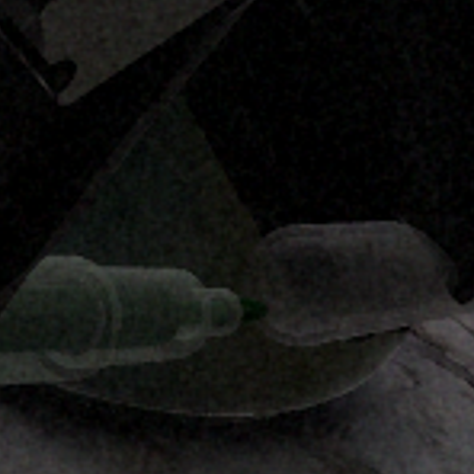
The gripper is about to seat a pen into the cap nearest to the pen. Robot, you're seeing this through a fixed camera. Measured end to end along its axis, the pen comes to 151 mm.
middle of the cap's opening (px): (296, 286)
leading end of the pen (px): (266, 310)
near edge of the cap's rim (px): (339, 280)
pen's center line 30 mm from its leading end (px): (48, 319)
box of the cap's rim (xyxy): [253, 237, 339, 334]
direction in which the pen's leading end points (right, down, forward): [0.60, -0.08, 0.80]
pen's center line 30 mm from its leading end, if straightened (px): (73, 337)
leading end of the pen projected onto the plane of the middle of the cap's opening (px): (283, 307)

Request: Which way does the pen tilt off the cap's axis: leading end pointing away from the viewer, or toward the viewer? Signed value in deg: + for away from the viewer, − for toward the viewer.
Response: -4

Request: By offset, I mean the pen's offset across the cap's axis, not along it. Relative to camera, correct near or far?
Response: Near

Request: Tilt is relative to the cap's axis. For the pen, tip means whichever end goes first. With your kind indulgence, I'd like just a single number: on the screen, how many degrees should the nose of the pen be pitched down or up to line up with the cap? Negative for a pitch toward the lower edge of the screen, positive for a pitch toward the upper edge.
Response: +3°

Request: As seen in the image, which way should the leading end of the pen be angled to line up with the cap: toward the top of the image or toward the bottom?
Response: top

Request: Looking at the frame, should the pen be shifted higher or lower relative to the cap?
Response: Higher

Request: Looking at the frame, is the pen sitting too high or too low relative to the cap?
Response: Too low
